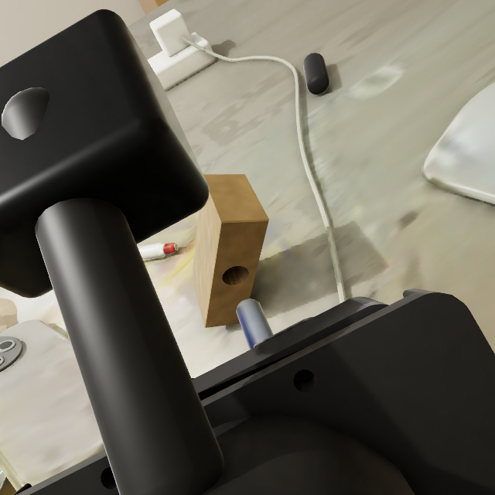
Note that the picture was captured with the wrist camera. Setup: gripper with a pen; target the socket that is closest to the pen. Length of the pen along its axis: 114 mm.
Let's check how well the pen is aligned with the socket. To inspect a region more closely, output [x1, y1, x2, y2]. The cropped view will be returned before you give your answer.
[180, 250, 290, 360]
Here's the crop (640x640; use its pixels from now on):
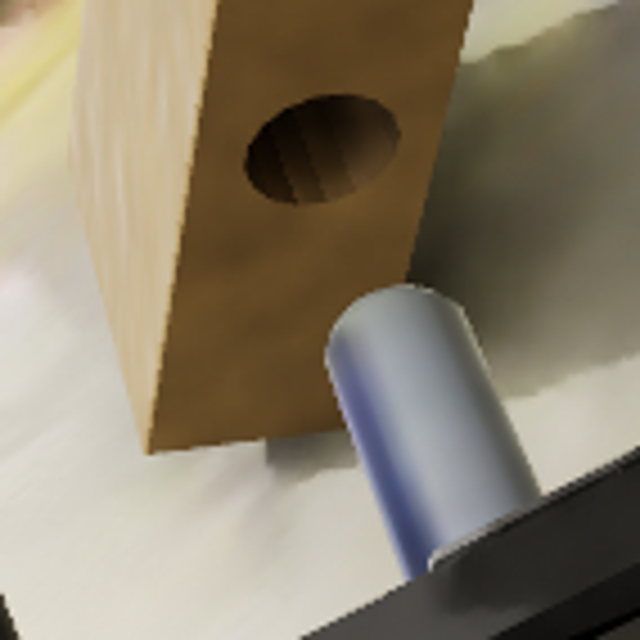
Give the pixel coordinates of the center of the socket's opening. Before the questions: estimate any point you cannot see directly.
[322, 150]
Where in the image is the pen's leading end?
[388, 321]
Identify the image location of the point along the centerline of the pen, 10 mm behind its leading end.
[423, 408]
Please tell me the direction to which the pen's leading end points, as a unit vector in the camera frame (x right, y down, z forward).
[-0.30, -0.64, 0.71]
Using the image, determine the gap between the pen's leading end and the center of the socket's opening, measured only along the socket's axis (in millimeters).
24
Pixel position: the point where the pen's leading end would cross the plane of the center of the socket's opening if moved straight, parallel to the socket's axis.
[318, 134]
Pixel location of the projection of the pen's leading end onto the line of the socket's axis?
[393, 337]
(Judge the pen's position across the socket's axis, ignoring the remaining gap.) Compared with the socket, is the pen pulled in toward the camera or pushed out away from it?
Pulled in
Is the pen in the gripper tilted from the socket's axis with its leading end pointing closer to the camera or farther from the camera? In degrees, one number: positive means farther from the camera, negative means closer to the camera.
+0.3
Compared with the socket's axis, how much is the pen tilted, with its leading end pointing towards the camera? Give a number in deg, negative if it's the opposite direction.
-0.3
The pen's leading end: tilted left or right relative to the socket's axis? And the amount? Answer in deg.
0.9 deg left
